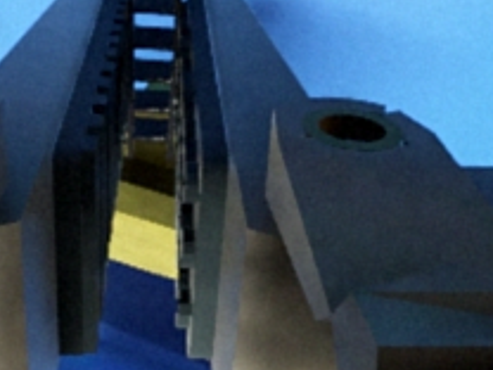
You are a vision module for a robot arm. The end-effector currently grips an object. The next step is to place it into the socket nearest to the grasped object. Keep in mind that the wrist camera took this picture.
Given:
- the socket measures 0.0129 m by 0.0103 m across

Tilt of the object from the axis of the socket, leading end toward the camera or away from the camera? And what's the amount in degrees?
24° toward
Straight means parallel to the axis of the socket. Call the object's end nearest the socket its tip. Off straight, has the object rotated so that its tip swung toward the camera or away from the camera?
Toward the camera
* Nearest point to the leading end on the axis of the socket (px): (148, 151)
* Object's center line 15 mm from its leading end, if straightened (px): (151, 113)
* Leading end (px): (150, 148)
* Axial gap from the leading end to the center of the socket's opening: 3.6 mm
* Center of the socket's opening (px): (148, 159)
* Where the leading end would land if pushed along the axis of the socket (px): (150, 156)
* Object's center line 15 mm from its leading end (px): (152, 78)
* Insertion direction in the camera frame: [-0.06, 0.34, 0.94]
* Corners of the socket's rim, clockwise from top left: (121, 120), (194, 142), (176, 198), (101, 175)
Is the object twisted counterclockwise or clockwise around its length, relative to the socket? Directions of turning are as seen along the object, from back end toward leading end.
Counterclockwise
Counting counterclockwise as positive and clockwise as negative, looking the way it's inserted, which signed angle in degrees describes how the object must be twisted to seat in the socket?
-14°
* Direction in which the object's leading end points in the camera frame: [-0.06, 0.70, 0.71]
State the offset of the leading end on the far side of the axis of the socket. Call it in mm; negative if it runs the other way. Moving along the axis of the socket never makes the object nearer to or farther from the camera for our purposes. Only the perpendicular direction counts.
0.5
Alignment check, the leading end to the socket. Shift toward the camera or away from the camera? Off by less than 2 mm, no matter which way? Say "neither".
neither
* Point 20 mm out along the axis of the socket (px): (149, 113)
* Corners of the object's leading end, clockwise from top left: (129, 137), (173, 139), (172, 161), (126, 158)
